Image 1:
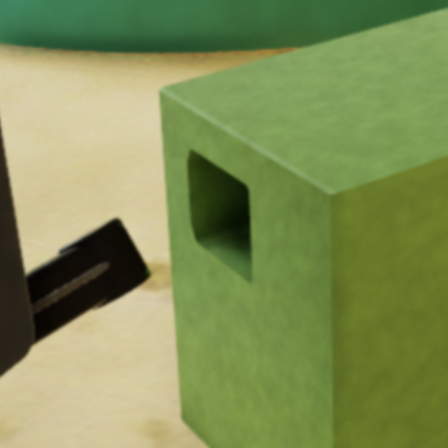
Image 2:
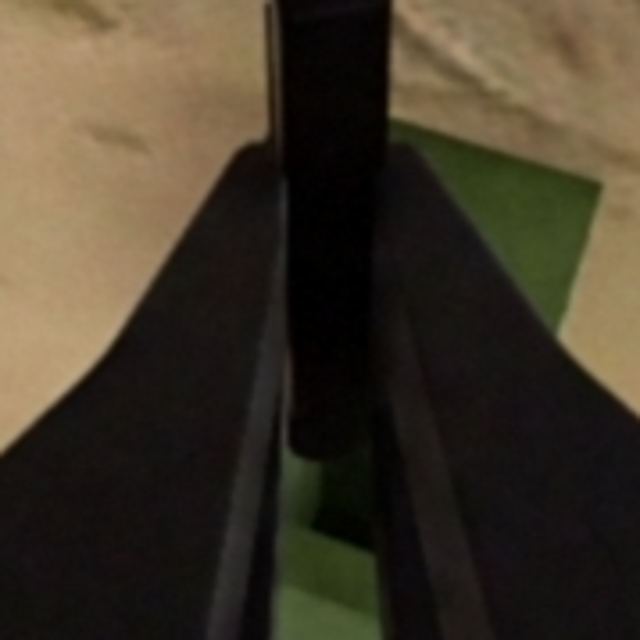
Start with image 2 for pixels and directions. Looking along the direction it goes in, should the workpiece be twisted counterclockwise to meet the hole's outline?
No.
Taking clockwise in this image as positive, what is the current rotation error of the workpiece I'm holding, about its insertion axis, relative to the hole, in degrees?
-33°
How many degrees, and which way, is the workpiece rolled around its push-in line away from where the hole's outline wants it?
33° counterclockwise.
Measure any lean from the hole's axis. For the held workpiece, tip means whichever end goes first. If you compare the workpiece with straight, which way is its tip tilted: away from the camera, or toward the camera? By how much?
Toward the camera, 12 degrees
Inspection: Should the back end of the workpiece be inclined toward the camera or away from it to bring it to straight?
The back end should be inclined 12° toward the camera.
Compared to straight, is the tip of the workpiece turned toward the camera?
Yes
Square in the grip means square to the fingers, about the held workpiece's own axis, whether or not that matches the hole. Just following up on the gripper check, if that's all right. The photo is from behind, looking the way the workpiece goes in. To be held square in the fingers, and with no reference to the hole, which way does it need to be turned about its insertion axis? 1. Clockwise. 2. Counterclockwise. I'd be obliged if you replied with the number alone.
1
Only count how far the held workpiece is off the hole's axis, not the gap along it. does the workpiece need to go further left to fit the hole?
no
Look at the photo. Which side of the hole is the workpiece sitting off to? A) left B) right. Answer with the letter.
A
